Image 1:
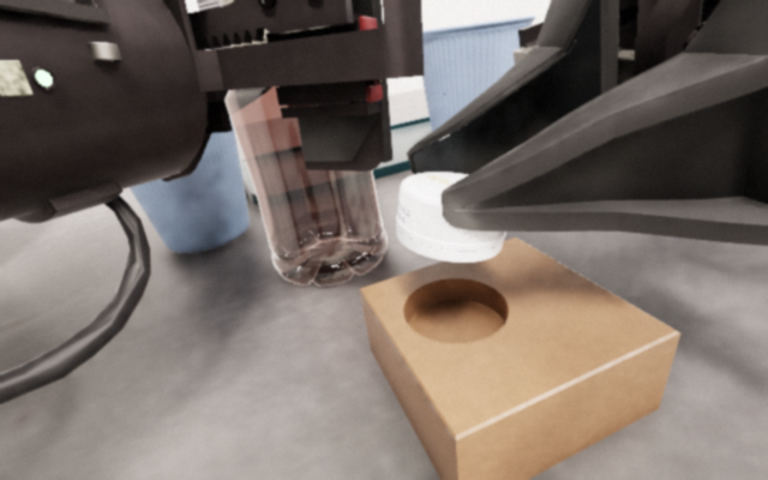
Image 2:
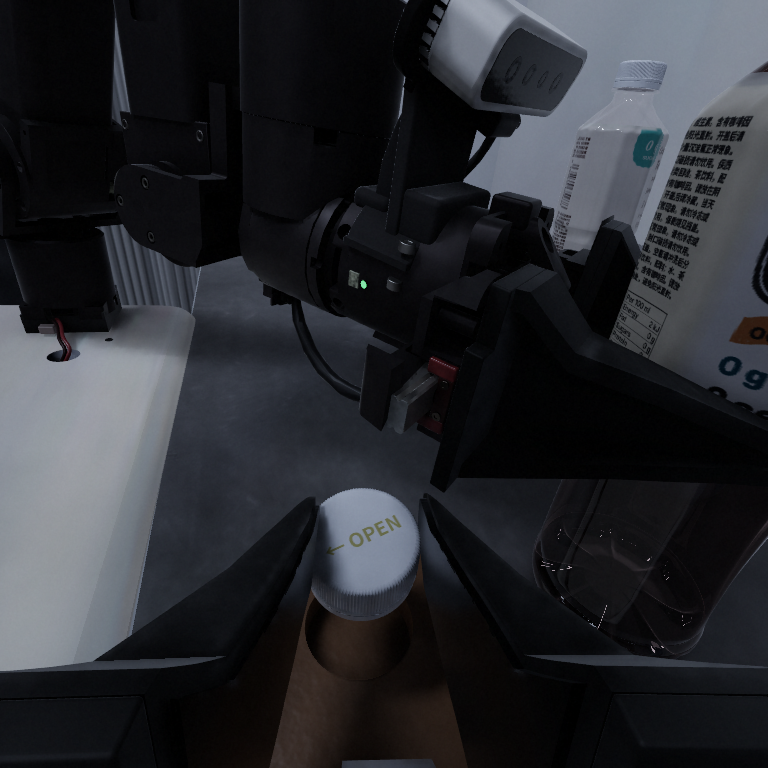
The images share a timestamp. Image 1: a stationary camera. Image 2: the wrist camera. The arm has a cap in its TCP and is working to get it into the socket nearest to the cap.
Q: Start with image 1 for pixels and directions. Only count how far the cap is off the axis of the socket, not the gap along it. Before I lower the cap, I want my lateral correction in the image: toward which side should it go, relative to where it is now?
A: The right.
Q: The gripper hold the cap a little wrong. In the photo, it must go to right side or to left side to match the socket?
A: Right side
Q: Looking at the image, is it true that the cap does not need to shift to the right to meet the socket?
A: No
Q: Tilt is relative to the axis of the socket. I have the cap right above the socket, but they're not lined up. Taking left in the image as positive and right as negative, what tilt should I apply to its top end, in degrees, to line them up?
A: 10.8°
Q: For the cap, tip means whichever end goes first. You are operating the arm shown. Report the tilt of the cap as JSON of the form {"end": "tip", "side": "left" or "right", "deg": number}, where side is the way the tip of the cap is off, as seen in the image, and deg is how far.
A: {"end": "tip", "side": "left", "deg": 10.8}
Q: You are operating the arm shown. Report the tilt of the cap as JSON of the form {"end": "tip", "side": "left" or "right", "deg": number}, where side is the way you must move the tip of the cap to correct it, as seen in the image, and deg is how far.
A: {"end": "tip", "side": "right", "deg": 10.8}
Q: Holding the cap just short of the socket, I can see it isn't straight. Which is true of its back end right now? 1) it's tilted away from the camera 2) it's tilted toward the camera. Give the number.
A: 1
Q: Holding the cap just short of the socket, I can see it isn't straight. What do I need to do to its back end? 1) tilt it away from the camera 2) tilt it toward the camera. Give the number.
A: 2
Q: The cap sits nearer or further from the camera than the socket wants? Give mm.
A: Nearer, 0.8 mm.
